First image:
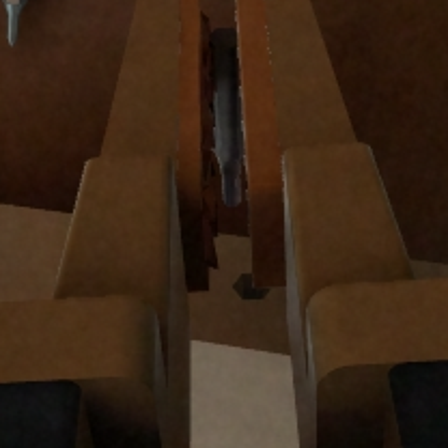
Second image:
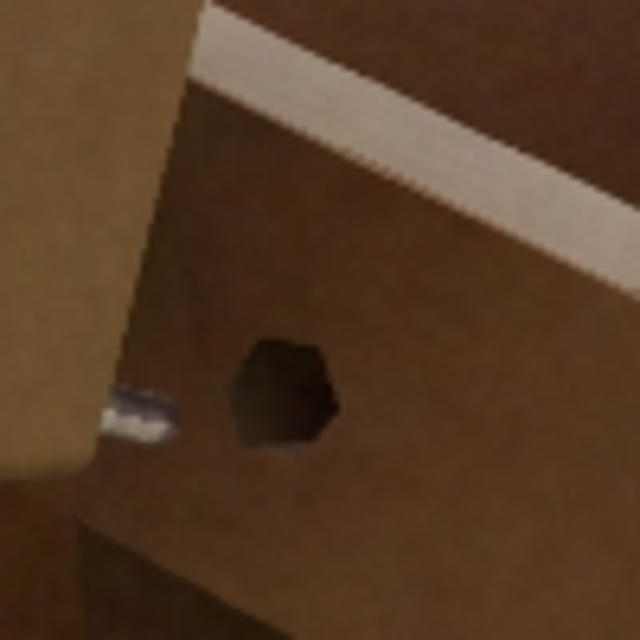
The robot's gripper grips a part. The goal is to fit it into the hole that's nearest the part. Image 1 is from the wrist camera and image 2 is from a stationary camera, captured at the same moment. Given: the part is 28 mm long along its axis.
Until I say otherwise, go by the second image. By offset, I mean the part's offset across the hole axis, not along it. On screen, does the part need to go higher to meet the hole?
Yes
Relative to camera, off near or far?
Near
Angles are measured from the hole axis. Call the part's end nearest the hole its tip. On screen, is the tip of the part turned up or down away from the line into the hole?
down
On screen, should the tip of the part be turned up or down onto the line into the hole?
up
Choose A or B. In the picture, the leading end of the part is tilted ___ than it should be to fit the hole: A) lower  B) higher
A
